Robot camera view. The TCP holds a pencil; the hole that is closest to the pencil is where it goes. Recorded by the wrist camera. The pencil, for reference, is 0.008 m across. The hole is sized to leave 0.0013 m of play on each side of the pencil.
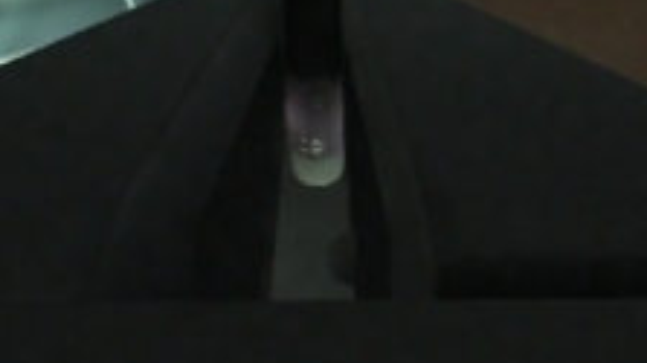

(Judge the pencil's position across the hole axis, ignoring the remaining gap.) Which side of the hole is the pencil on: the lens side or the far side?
the lens side
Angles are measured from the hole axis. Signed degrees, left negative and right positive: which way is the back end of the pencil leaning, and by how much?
+11°
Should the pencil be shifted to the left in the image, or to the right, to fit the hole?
It should be shifted to the right.
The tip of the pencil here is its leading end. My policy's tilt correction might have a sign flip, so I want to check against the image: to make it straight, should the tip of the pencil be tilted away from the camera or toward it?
The tip should be tilted toward the camera.
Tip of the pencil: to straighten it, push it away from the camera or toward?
Toward
